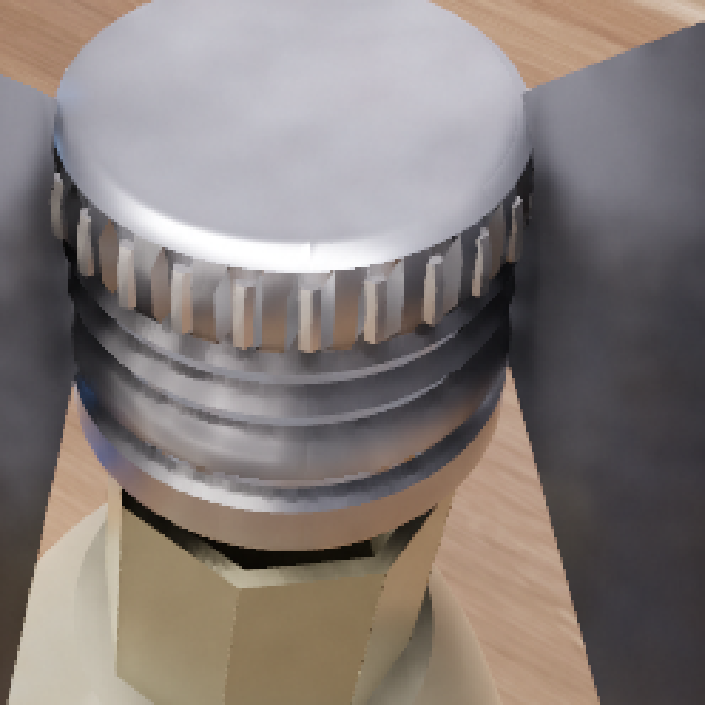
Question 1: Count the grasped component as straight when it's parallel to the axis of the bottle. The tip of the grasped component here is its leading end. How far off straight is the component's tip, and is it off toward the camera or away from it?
3°, toward the camera
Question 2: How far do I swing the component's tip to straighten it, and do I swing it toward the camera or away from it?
3°, away from the camera
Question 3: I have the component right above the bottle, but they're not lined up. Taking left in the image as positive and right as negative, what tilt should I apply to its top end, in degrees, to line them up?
-6°
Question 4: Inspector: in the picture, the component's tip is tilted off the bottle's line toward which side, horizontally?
Right
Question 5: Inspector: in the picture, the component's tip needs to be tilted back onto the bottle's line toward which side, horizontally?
Left
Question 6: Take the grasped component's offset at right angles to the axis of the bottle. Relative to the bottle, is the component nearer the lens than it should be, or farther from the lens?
Farther
